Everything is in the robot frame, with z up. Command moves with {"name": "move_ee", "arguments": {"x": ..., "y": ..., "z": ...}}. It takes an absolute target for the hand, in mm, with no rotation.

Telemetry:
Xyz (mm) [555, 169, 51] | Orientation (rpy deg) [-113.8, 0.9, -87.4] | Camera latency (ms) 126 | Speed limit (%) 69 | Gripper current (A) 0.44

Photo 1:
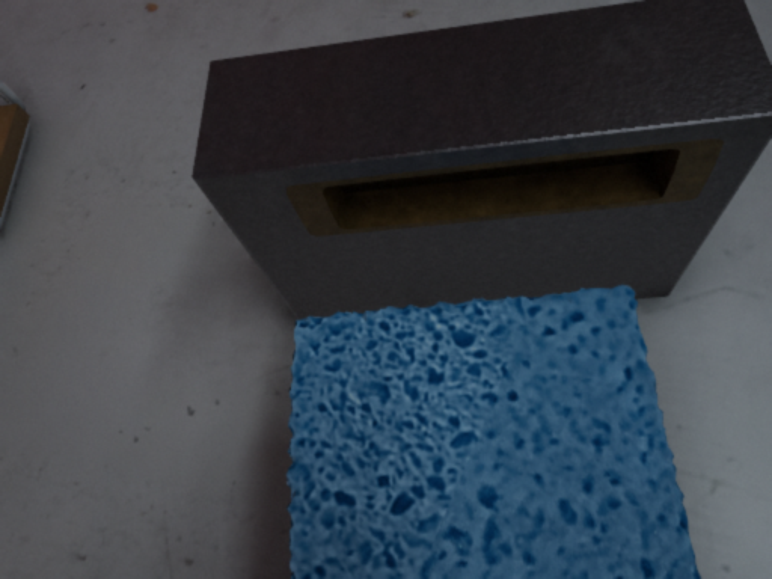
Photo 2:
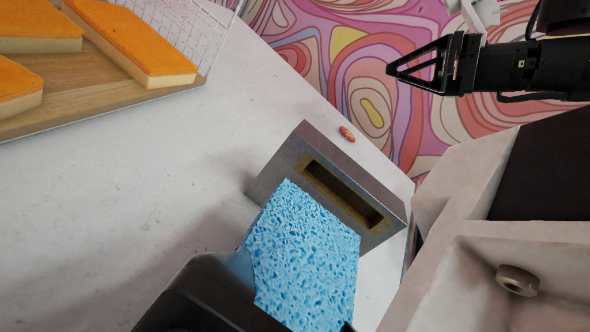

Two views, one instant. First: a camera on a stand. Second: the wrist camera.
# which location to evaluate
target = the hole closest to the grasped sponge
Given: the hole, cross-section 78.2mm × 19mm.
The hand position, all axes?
[555, 169, 51]

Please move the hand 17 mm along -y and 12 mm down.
{"name": "move_ee", "arguments": {"x": 555, "y": 152, "z": 39}}
